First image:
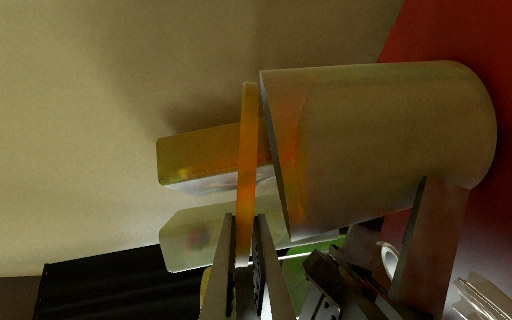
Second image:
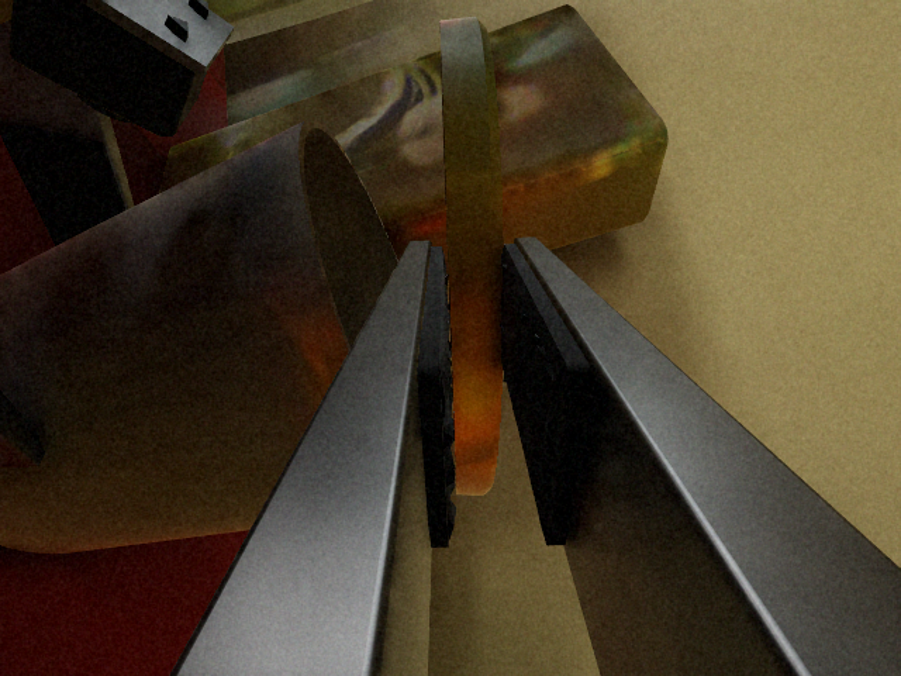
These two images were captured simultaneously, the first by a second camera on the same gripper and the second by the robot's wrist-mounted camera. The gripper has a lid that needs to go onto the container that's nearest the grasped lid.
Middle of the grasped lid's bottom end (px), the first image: x=250, y=175
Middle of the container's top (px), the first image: x=274, y=158
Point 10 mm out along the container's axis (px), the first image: x=262, y=161
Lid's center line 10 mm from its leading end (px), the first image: x=237, y=174
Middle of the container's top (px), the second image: x=397, y=328
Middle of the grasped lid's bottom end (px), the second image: x=448, y=291
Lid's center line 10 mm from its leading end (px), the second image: x=479, y=290
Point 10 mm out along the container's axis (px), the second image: x=424, y=320
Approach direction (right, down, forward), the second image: [-0.96, 0.28, 0.09]
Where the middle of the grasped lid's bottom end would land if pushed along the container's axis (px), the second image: x=387, y=310
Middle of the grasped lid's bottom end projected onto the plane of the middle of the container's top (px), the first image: x=276, y=170
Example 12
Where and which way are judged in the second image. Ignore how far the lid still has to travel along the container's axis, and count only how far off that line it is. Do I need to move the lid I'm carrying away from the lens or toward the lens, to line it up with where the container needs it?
I need to move it away from the lens.
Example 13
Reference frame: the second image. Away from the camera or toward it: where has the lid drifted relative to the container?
Toward it
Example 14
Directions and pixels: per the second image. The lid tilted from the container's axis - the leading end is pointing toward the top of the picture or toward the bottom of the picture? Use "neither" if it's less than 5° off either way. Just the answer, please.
Up
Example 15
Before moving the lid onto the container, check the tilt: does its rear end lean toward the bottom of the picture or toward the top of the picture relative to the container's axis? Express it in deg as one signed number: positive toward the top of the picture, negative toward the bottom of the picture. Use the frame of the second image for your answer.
-15
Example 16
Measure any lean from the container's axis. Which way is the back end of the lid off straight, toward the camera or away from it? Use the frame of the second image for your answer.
Away from the camera, by 4°.
